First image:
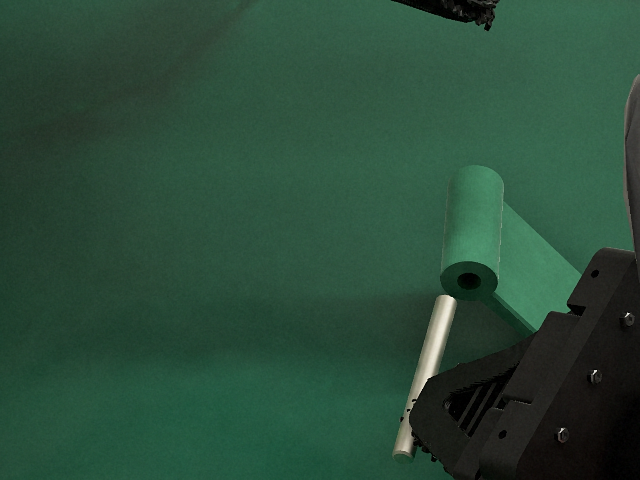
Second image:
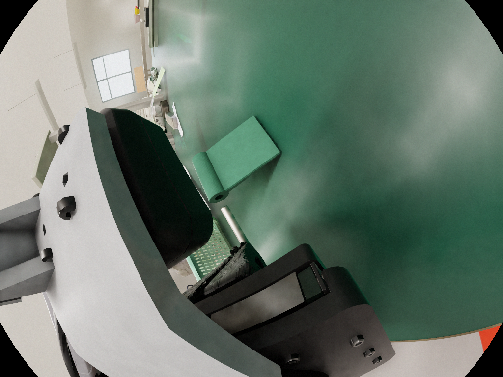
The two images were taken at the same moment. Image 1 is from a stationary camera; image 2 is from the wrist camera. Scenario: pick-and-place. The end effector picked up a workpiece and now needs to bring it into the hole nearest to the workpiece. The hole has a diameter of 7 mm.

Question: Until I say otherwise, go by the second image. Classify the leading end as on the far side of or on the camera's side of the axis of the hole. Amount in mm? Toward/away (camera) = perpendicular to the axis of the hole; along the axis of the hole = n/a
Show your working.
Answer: The second image: leading end at [223, 207], hole at [219, 197]
The first image: leading end at [447, 300], hole at [469, 281]
Let g be the gap along the axis, d the offset away from the second image's camera, and s the offset to the right in the second image
s ≈ 0.0 mm
In the second image it looks 8.1 mm out along the axis: 0.92 g + 0.38 d = 8.1
In the first image it looks -5.8 mm across the axis (right is positive): -0.95 d + 0.3 s = -5.8
Solving: g = 6.3 mm, d = 6.1 mm
Answer: Far side, 6.1 mm
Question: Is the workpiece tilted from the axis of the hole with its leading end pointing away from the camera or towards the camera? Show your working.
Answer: If it were straight, the workpiece would be seen about 70° from end-on
It's seen about 81° from end-on
Its rear end leans 81 - 70 = 11° away from the camera, so its leading end points towards the camera
Answer: Towards
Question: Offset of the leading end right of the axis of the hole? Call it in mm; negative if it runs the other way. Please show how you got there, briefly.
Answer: Leading end at [223, 207], hole at [219, 197]
Gap along the axis ≈ 6.3 mm
Pushed straight in, it lands at [220, 200]
Its miss has a component of 0.0 px right
Scale that way ≈ 1.31 px/mm
Offset = 0.0 / 1.31 = 0.0 mm
Answer: 0.0
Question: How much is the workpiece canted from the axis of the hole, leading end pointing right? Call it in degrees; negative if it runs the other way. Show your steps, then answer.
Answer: Leading end at [223, 207]
20 mm back along its center line: [237, 229]
If it were straight, that would be at [235, 229]
The difference has a component of 1.7 px right
At about 1.34 px/mm, that's 1.7 / 1.34 = 1.3 mm
Its rear end leans asin(1.3 / 20) = 4° that way, so its leading end points left
Answer: -4
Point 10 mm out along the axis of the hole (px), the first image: [467, 306]
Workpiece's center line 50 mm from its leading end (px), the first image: [406, 443]
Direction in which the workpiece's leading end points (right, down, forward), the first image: [0.25, -0.76, 0.60]
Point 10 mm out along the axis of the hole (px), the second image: [224, 208]
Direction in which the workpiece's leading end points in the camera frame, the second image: [-0.51, -0.84, 0.16]
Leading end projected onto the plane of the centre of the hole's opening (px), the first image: [448, 284]
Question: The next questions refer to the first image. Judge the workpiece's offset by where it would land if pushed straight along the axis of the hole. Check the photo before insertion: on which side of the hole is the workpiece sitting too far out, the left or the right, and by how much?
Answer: The left, 5.8 mm
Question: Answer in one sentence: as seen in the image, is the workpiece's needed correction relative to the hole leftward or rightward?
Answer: Its needed correction is rightward.
